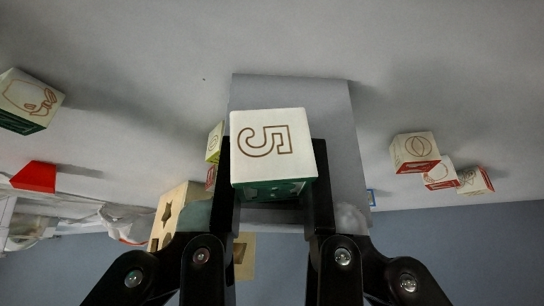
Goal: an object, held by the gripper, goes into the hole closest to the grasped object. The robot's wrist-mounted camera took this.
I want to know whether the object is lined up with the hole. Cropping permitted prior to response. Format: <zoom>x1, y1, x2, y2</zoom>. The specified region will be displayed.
<zoom>220, 90, 360, 230</zoom>
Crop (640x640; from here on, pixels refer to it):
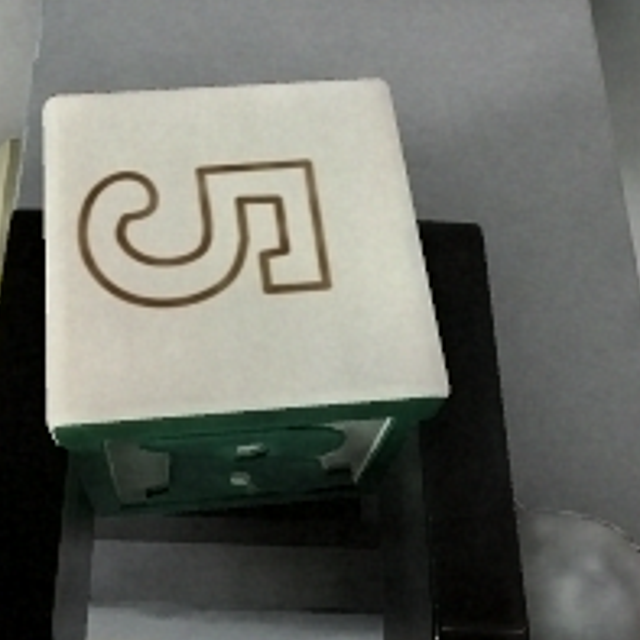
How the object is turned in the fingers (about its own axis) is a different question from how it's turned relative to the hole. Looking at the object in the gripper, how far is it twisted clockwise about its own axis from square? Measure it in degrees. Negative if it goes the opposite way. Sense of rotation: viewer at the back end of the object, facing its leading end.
-7
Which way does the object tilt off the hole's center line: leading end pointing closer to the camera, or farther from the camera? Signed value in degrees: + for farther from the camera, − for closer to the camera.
1
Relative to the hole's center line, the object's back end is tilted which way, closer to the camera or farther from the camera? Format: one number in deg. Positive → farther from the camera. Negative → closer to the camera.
-1
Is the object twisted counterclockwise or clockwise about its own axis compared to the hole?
Counterclockwise
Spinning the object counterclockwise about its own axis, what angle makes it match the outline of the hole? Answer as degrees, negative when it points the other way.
-7
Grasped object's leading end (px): (224, 370)
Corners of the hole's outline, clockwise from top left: (112, 255), (371, 266), (383, 522), (88, 513)
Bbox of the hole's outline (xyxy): [88, 255, 383, 522]
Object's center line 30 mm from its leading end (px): (232, 235)
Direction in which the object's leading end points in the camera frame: [-0.03, 0.44, 0.90]
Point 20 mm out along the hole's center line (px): (250, 306)
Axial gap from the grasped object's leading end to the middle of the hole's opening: 0.53 cm
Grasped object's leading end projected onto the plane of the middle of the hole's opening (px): (222, 387)
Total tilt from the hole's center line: 1°
